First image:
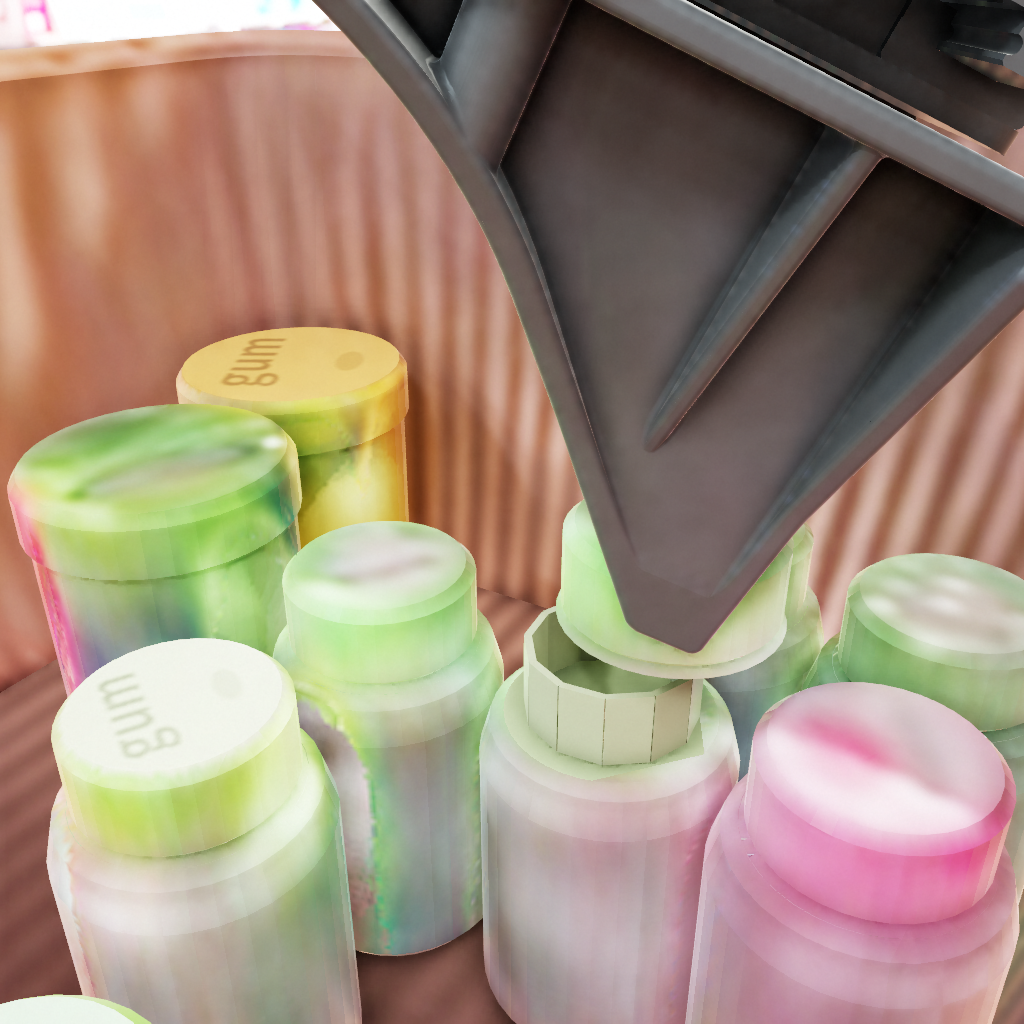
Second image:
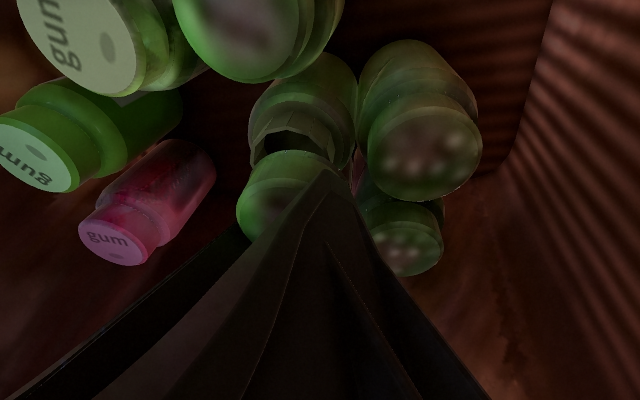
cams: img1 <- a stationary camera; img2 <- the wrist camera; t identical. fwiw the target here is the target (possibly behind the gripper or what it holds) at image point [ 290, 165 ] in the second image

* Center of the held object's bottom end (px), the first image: (669, 610)
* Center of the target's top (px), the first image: (613, 643)
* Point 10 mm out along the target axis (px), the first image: (616, 595)
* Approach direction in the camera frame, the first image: [0.00, 0.88, 0.47]
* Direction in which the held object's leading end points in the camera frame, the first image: [0.00, 0.88, 0.47]
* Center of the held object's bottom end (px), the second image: (299, 195)
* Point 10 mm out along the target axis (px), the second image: (284, 180)
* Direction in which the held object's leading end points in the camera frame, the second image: [0.12, -0.63, 0.76]
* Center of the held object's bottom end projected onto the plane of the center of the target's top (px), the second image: (303, 183)
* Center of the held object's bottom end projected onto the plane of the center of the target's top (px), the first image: (666, 648)
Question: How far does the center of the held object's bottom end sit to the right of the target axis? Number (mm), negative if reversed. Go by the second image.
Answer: +7.0
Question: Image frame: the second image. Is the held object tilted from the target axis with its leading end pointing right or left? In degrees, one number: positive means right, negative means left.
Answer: 0
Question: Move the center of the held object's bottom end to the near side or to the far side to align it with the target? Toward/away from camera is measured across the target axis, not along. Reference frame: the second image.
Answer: Near side
